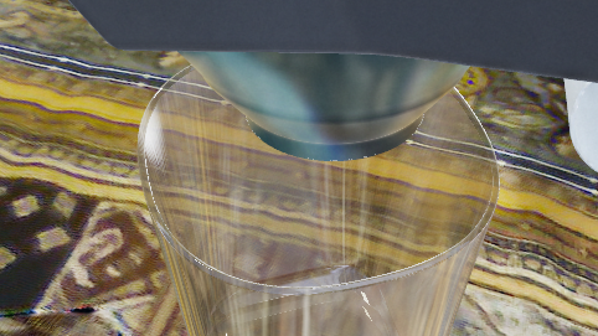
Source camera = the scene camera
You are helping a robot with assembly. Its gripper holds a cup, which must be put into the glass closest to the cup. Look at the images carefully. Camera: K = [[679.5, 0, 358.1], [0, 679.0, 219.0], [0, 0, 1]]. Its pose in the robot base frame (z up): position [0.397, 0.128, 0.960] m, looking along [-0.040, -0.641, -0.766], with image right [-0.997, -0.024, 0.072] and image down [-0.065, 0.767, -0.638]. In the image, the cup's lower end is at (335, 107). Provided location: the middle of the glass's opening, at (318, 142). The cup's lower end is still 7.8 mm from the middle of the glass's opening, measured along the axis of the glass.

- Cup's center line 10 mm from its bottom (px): (334, 59)
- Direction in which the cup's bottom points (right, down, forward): [-0.01, 0.73, 0.68]
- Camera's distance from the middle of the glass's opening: 13.2 cm
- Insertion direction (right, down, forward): [-0.07, 0.64, 0.77]
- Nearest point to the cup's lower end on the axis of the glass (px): (320, 111)
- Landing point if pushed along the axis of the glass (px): (333, 137)
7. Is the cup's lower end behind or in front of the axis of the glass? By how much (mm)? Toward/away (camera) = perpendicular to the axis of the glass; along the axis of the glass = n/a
Behind, 1.5 mm
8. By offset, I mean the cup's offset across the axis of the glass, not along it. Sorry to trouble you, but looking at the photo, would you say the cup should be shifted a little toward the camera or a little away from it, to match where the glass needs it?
toward
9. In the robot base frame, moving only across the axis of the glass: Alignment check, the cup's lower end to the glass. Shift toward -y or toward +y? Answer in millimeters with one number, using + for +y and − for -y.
1.6
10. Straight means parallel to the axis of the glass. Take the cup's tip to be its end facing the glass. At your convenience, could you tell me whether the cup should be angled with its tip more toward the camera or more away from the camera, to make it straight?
Away
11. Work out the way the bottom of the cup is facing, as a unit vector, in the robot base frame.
[-0.07, 0.12, -0.99]
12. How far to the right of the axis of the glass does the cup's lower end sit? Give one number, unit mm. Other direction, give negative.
2.7
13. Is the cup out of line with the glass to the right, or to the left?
right
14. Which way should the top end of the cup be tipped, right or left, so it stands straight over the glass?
It should be tipped right.
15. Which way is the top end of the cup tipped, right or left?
It's tipped left.
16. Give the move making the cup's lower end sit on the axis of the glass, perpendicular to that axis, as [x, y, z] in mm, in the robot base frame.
[2.7, 1.6, 0.0]
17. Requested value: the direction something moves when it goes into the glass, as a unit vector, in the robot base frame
[0.00, 0.00, -1.00]
